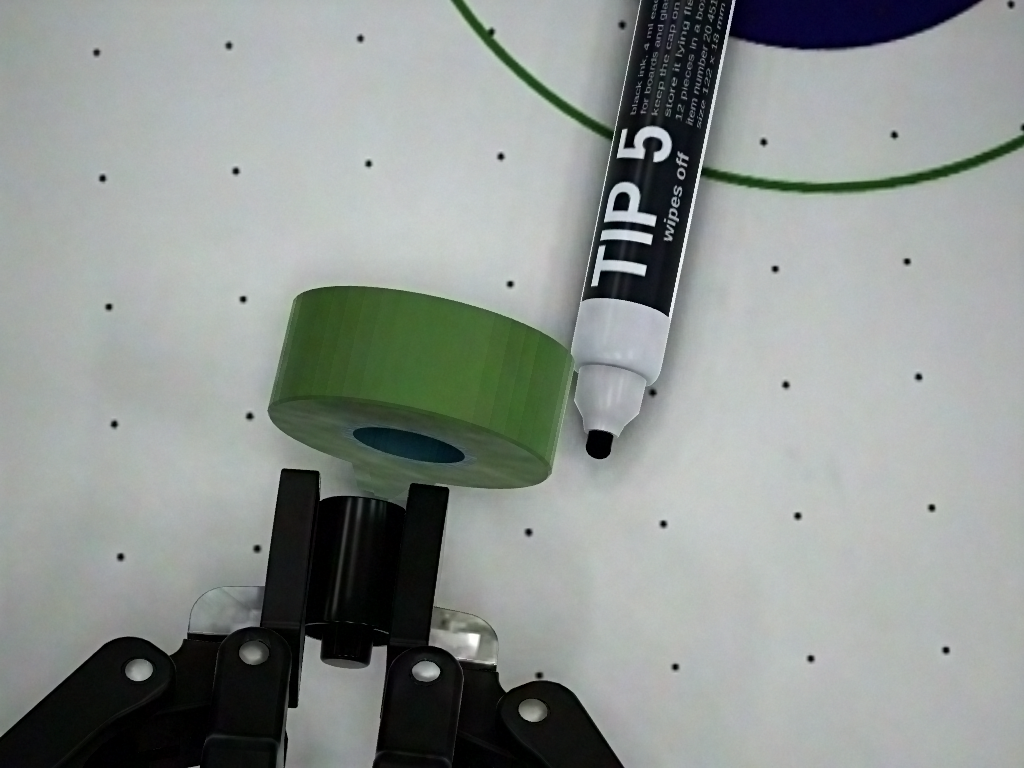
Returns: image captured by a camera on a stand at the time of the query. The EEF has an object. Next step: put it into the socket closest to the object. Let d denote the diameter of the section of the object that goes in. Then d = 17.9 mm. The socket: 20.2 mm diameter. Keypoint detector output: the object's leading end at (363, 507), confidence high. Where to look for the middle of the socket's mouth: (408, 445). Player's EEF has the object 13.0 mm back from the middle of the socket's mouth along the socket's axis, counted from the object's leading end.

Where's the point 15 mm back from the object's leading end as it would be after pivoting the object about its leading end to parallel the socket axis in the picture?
(344, 589)
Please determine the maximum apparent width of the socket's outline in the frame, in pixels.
115
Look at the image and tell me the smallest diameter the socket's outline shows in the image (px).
26
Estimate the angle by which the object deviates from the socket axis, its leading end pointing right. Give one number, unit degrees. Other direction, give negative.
-5.7
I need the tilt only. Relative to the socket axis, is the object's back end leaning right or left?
Right
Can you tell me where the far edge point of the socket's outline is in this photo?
(405, 458)
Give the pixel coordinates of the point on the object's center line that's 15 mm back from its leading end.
(353, 590)
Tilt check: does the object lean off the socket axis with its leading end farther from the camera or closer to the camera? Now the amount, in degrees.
1.6° farther
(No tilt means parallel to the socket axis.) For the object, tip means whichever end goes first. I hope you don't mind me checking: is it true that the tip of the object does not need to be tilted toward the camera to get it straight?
No
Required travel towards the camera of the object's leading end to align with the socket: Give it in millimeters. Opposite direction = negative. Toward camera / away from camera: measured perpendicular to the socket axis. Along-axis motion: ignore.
-1
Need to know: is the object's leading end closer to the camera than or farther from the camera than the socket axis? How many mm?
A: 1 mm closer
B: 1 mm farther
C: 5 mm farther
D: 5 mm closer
A
